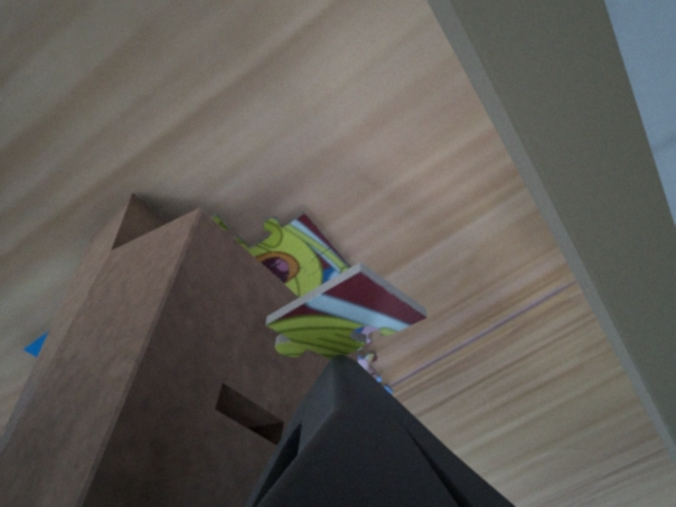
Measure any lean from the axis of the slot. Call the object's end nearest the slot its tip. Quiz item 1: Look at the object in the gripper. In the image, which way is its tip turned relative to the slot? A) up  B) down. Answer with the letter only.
B

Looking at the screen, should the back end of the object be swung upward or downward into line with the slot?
downward

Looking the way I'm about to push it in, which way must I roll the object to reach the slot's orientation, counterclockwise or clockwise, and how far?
Clockwise, 3°.

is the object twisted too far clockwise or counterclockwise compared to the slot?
counterclockwise

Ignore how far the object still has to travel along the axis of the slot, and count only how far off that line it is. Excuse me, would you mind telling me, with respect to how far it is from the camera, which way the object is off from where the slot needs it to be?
Too near the camera

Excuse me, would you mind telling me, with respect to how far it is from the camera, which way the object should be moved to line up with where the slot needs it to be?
Farther from the camera

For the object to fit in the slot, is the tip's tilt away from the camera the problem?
Yes

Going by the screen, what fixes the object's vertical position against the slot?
Bring it lower

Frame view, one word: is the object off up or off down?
up
